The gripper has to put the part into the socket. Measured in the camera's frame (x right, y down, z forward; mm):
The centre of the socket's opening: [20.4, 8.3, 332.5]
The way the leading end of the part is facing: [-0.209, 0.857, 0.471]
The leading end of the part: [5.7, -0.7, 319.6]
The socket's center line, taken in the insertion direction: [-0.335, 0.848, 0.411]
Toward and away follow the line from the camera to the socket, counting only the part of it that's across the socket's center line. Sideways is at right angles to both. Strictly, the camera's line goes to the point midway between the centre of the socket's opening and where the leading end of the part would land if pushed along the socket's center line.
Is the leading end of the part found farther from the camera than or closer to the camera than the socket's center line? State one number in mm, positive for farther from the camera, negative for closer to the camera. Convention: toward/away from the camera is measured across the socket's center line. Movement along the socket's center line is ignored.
-11.4
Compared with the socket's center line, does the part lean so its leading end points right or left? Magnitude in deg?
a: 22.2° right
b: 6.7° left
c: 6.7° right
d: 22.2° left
c
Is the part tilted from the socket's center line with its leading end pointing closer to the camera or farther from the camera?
Farther
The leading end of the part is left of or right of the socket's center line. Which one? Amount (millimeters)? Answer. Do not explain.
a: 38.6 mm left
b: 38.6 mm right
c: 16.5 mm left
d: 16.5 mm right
c
